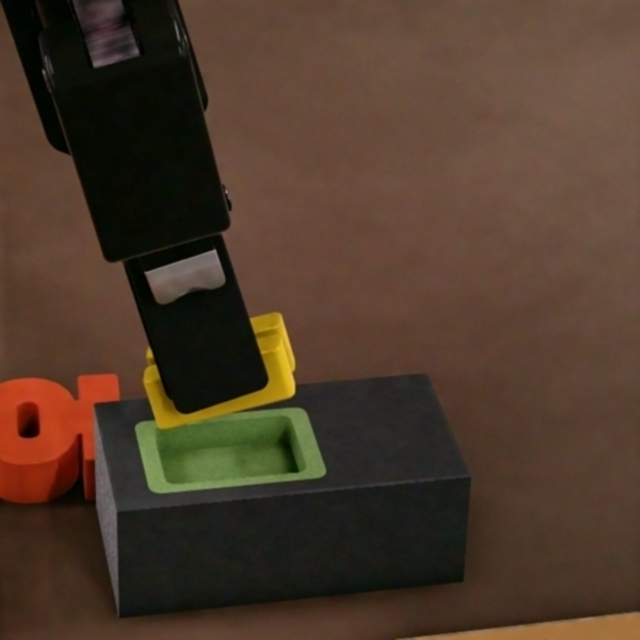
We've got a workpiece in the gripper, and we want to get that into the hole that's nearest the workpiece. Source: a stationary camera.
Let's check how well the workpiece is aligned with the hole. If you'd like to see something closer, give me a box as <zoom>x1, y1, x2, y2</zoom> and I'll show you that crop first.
<zoom>80, 280, 340, 540</zoom>
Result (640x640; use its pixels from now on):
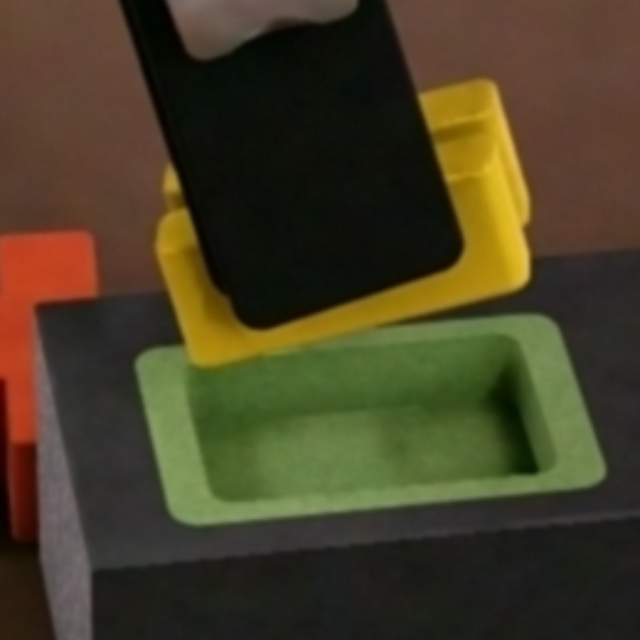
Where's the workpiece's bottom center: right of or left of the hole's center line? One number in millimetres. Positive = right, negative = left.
-0.5
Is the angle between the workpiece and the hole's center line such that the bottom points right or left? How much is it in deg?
Right, 16 deg
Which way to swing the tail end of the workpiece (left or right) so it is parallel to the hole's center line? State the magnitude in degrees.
Right, 16 deg
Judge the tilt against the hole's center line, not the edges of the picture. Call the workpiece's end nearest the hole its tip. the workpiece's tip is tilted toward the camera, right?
yes
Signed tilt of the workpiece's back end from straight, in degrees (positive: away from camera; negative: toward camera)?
+10°
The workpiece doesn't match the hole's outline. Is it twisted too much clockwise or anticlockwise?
clockwise
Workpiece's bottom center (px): (363, 282)
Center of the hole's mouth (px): (368, 416)
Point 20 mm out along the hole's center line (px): (369, 239)
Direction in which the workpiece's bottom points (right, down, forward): [0.26, 0.89, 0.37]
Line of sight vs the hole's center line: 54 deg
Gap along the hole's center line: 15.2 mm
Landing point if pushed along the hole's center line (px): (362, 415)
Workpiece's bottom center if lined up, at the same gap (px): (369, 283)
